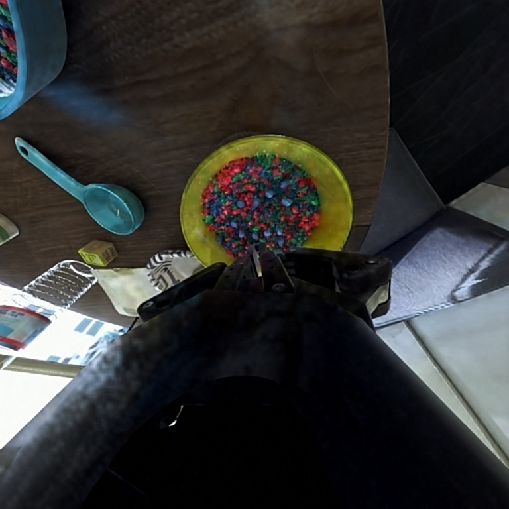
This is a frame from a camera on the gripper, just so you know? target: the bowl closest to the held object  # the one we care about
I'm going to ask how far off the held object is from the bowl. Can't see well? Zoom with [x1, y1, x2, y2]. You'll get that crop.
[150, 80, 440, 370]
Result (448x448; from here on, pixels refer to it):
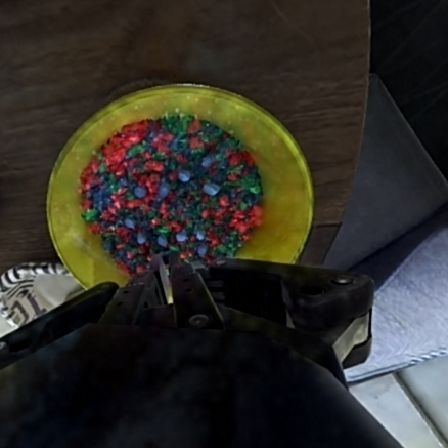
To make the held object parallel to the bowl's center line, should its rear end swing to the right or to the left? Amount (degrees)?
Unclear from this view: probably between 19° left and 13° right. A closer look or another angle would help.
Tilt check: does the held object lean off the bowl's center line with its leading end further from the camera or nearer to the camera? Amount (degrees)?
Unclear from this view: probably between 29° nearer and 3° further. A closer look or another angle would help.
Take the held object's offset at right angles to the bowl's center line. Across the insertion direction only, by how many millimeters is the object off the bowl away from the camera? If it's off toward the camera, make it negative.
+3.5 mm
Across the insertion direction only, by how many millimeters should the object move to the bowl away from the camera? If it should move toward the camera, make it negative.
-3.5 mm
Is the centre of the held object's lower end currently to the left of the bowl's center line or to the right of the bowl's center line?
Left
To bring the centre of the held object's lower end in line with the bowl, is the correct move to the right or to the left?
Right
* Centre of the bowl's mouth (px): (175, 245)
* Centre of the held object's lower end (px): (166, 256)
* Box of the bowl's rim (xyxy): [50, 93, 306, 320]
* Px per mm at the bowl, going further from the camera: 1.2
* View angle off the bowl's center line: 35°
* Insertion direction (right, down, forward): [0.03, -0.65, 0.76]
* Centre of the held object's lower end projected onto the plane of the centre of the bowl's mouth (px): (166, 249)
